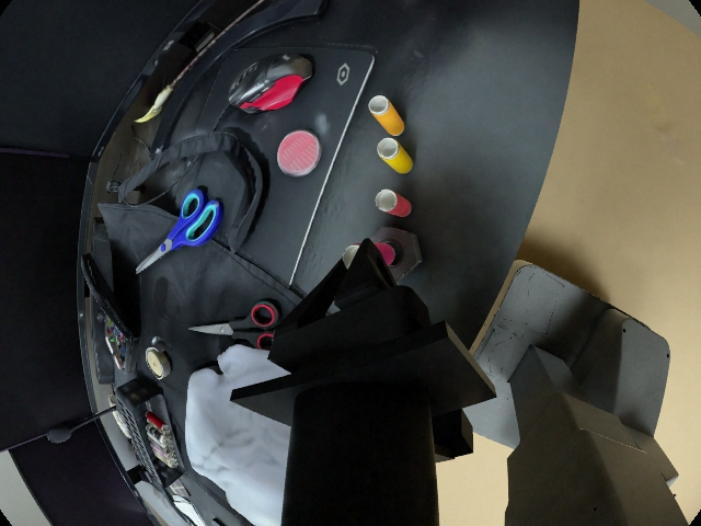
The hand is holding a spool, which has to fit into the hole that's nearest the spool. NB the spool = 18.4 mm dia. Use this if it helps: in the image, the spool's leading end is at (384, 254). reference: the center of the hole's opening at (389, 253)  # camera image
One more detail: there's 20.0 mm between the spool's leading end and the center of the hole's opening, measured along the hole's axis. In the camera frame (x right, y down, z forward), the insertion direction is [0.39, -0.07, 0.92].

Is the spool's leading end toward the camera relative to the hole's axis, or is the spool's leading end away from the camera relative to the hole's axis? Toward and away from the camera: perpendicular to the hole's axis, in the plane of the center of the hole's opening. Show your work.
Leading end at (384, 254), hole at (389, 253)
Gap along the axis ≈ 20.0 mm
Pushed straight in, it lands at (391, 253)
Its miss has a component of 2.2 px toward the camera
Scale that way ≈ 1.14 px/mm
Offset = 2.2 / 1.14 = 1.9 mm
Answer: Toward
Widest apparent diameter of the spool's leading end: 22 px
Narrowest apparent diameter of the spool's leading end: 20 px
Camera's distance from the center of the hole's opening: 25.0 cm
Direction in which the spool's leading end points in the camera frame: [0.42, -0.07, 0.90]
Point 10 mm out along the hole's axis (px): (385, 254)
